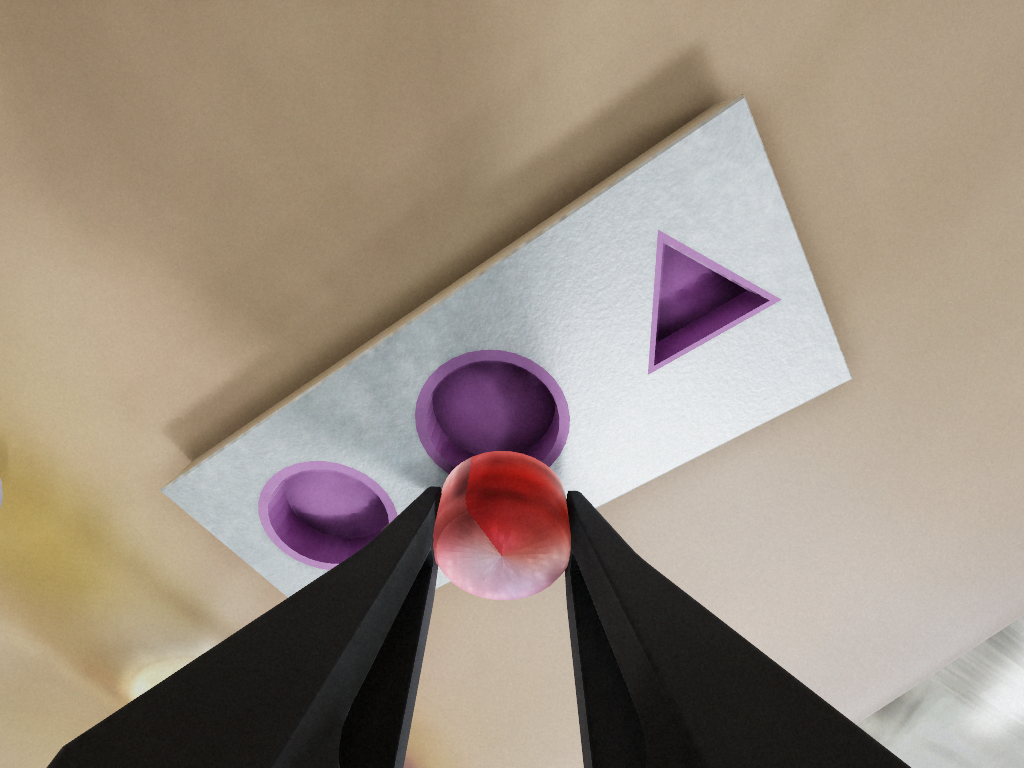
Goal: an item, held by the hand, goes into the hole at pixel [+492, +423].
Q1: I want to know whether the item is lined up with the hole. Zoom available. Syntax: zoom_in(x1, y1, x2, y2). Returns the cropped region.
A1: zoom_in(270, 270, 700, 700)
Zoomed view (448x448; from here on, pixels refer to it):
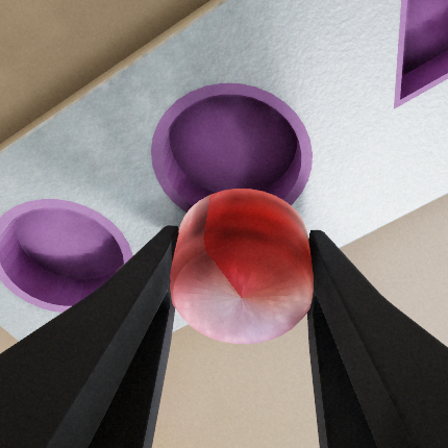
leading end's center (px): (243, 242)
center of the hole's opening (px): (232, 159)
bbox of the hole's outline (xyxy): [162, 94, 301, 217]
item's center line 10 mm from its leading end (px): (242, 273)
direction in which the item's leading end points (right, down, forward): [0.00, -0.46, 0.89]
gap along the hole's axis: 4.8 mm
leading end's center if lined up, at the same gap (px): (231, 169)
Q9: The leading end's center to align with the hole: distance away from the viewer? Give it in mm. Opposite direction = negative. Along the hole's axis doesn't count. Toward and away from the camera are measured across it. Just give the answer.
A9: -20.5
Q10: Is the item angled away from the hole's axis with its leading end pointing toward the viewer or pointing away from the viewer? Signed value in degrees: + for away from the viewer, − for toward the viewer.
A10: -3
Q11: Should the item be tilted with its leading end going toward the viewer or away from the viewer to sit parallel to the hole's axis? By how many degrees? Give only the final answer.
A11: 3° away
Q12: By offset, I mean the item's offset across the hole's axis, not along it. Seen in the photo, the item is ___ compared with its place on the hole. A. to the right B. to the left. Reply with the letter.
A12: A
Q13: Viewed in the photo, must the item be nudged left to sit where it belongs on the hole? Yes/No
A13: Yes
